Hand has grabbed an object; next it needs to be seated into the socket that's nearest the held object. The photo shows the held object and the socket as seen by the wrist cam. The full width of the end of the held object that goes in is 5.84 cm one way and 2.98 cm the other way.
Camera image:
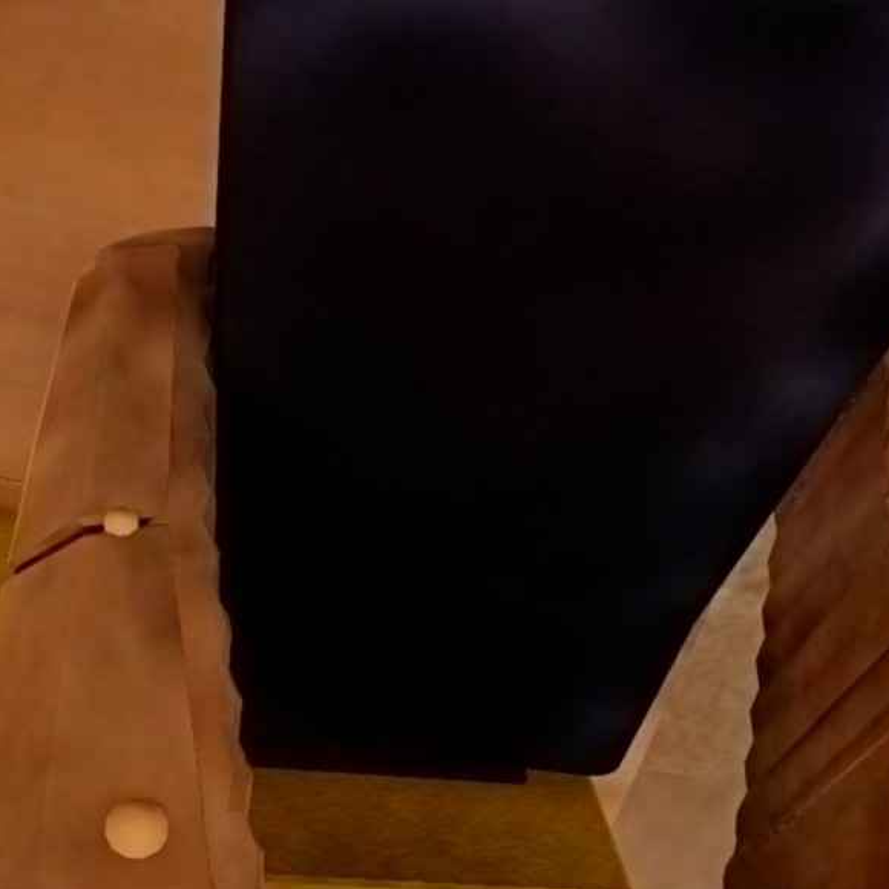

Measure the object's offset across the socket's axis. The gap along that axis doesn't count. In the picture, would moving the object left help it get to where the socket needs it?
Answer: Yes

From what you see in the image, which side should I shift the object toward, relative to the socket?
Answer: The left

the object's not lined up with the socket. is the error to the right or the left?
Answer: to the right

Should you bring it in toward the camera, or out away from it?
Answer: Out away from it

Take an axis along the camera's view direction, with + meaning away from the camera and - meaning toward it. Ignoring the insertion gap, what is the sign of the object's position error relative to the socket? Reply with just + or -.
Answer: -

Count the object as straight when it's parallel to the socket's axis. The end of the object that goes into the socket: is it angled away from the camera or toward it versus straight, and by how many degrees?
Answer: Away from the camera, 27°

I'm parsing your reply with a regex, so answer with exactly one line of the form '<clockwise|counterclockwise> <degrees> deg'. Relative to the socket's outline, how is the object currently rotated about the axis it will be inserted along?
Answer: clockwise 7 deg

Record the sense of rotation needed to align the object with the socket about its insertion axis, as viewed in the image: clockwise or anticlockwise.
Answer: anticlockwise
